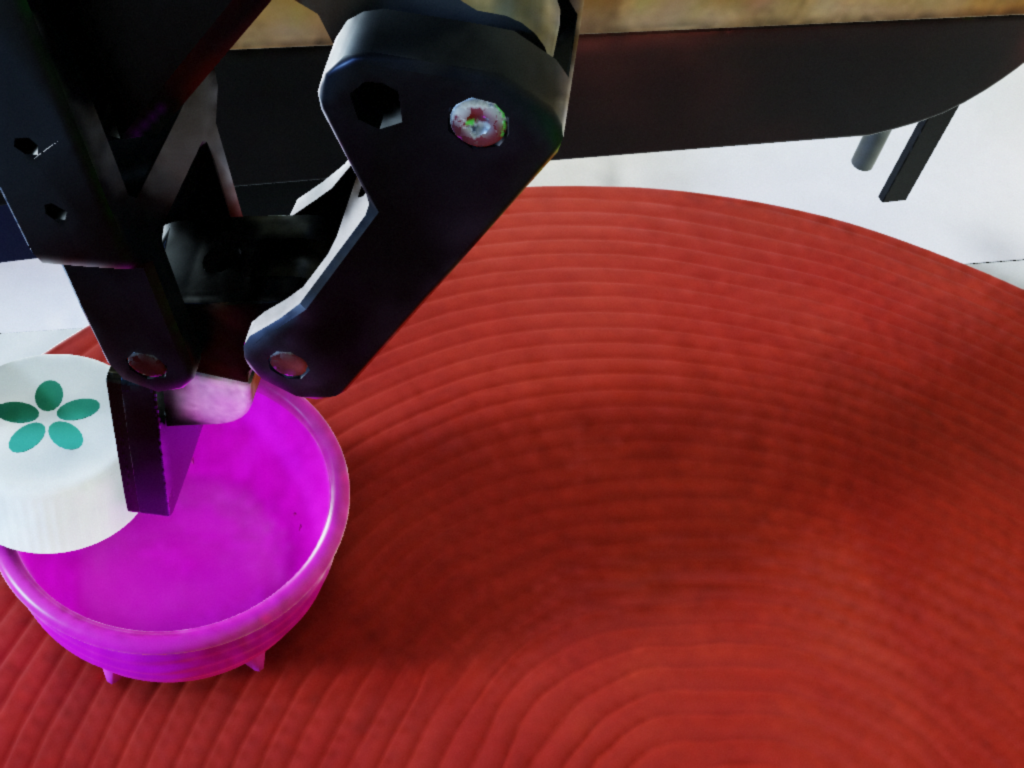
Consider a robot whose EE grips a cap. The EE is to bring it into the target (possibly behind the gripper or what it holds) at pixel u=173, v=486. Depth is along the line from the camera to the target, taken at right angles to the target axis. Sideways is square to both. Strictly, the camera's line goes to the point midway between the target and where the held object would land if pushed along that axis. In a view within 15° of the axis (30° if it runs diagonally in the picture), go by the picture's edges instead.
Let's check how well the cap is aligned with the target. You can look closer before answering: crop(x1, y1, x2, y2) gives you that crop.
crop(0, 168, 600, 768)
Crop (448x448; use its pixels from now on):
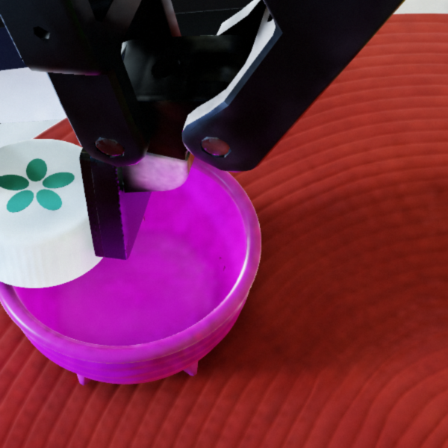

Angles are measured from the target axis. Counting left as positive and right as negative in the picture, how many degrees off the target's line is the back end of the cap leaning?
-2°

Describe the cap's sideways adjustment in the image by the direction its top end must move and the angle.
Left, 2°

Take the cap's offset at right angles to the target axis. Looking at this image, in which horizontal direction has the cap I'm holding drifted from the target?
To the left.

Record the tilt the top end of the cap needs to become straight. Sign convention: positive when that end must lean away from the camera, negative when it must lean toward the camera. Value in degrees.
-4°

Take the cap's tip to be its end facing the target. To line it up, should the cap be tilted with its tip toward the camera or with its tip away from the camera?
Tilt it 4° with its tip away from the camera.
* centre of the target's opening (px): (129, 237)
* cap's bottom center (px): (44, 234)
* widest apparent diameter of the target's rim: 245 px
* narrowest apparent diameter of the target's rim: 197 px
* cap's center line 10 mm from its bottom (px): (39, 205)
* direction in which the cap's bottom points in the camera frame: [-0.16, 0.68, 0.71]
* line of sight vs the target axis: 34 degrees
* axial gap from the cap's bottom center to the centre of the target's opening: 3 mm
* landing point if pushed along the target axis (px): (46, 242)
